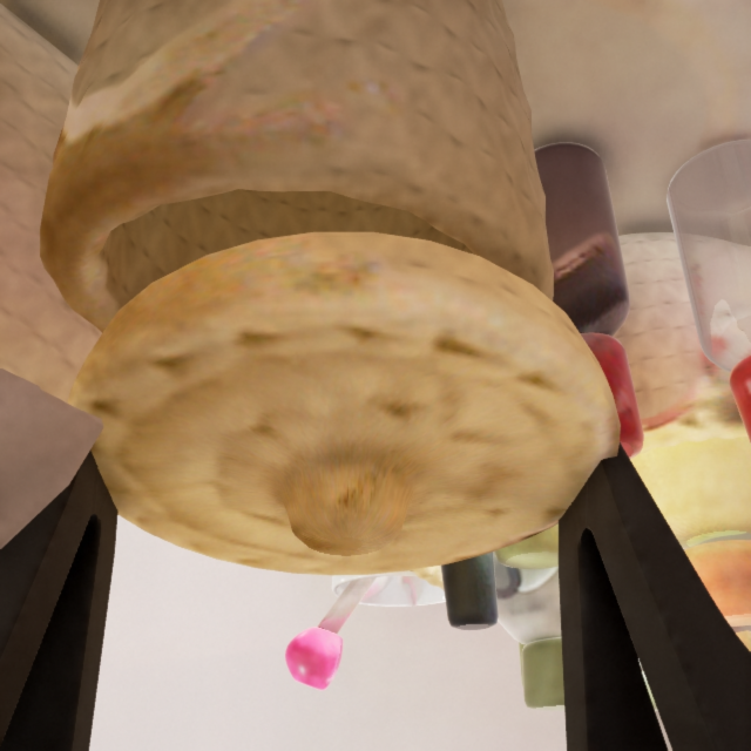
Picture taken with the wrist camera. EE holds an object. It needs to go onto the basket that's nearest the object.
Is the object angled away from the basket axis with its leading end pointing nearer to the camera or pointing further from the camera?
further

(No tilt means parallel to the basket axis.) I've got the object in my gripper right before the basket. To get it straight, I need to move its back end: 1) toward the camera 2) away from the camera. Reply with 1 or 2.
2

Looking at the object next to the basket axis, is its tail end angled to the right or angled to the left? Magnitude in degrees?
0 degrees

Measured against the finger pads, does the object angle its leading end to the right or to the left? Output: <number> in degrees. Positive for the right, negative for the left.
0

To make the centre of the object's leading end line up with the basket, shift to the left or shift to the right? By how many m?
left, 0.0060 m

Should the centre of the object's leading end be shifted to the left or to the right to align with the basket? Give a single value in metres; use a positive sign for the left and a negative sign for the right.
0.0060
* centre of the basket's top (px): [311, 319]
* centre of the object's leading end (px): [347, 394]
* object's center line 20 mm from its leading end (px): [346, 516]
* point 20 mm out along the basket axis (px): [306, 432]
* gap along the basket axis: 0.0137 m
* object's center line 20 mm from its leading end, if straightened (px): [345, 521]
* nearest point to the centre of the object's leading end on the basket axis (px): [307, 394]
